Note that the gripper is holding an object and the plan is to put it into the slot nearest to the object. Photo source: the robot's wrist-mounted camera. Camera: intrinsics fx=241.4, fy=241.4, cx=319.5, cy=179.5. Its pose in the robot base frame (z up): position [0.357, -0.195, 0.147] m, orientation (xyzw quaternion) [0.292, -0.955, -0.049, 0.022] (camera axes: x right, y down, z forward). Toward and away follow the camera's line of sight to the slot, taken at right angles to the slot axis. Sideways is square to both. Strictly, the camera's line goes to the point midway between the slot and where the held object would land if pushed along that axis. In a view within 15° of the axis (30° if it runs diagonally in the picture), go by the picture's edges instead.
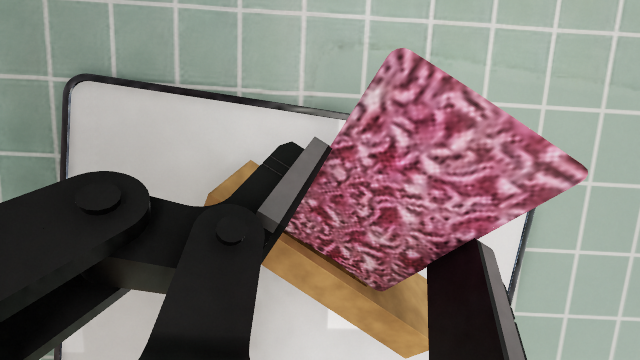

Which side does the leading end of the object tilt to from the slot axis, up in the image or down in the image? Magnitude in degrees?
Up, 0.2 degrees

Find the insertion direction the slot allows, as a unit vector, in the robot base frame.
[0.00, 0.87, -0.49]

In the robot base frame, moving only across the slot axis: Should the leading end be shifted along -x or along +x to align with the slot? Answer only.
+x

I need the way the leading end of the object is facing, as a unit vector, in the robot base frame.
[-0.04, 0.80, -0.59]

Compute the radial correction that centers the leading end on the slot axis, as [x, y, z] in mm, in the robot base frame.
[6.2, -1.3, -2.3]

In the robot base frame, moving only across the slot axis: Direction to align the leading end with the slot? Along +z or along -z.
-z

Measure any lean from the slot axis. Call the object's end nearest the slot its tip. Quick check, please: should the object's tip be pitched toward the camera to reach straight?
Yes

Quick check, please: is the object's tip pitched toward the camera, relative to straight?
No

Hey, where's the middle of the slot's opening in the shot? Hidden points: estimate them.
(317, 250)

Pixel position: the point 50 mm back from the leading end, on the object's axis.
(399, 196)

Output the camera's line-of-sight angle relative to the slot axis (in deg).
43.0 degrees

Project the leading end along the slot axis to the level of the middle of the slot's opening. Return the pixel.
(326, 262)

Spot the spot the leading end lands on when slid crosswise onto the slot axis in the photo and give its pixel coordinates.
(320, 247)
